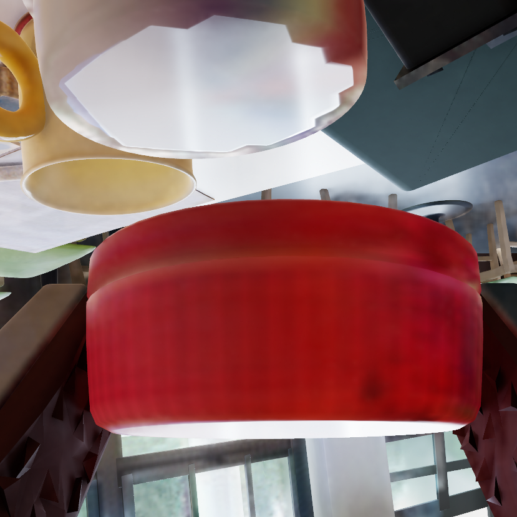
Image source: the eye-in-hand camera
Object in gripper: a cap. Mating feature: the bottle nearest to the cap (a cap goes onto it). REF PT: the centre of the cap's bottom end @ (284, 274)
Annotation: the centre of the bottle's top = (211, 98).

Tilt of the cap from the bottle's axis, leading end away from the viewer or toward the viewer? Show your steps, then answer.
Leading end at (284, 274)
10 mm back along its center line: (285, 363)
If it were straight, that would be at (294, 364)
The difference has a component of 0.6 px toward the viewer
At about 0.54 px/mm, that's 0.6 / 0.54 = 1.1 mm
Its tail end leans asin(1.1 / 10) = 6° that way, so its leading end points away from the viewer
Answer: Away
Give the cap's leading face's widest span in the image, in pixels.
387
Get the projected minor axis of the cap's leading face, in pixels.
120
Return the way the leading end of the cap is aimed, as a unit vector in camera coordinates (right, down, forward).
[-0.01, -0.97, 0.23]
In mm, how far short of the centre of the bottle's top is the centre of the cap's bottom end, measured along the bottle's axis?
21.0 mm
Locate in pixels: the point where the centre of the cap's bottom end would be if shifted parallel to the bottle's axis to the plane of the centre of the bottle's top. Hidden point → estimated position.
(264, 94)
